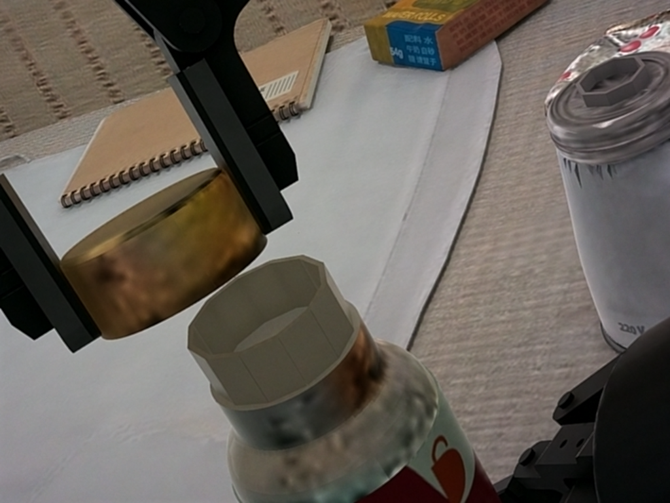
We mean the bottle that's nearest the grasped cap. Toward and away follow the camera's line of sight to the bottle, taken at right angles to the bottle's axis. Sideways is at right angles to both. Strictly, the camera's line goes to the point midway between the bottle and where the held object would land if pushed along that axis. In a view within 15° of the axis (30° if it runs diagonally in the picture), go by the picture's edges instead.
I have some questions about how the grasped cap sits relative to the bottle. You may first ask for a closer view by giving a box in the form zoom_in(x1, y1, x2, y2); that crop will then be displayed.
zoom_in(0, 93, 410, 503)
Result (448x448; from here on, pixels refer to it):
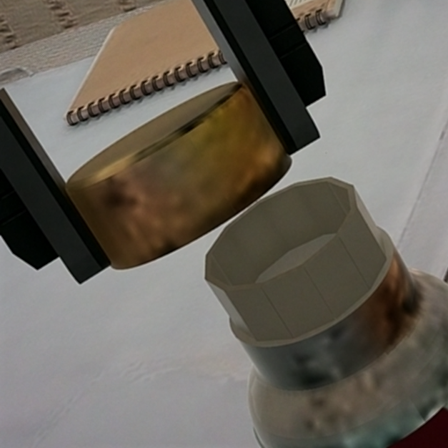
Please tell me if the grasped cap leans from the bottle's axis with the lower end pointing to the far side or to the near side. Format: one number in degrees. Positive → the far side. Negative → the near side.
-14
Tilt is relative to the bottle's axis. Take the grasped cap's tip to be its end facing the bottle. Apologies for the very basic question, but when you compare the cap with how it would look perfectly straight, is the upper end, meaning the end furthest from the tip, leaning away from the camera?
Yes
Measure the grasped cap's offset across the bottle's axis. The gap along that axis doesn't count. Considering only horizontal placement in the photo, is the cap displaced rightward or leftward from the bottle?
It's displaced leftward.
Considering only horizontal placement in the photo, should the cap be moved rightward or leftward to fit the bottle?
It should be moved rightward.
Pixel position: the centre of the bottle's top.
(279, 231)
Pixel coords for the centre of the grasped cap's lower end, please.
(202, 212)
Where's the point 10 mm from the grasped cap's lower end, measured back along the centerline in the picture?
(176, 169)
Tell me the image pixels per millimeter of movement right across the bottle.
5.0
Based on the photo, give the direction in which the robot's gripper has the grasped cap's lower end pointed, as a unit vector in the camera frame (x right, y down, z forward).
[0.48, 0.85, 0.22]
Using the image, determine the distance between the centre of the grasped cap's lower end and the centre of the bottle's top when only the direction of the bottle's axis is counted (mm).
12.4
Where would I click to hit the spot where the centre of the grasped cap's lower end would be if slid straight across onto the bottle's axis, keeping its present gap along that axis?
(250, 183)
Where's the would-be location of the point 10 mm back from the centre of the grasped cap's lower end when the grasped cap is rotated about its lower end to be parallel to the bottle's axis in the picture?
(176, 172)
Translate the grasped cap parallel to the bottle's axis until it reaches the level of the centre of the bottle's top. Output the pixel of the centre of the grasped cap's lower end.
(233, 260)
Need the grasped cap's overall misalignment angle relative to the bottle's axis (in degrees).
14
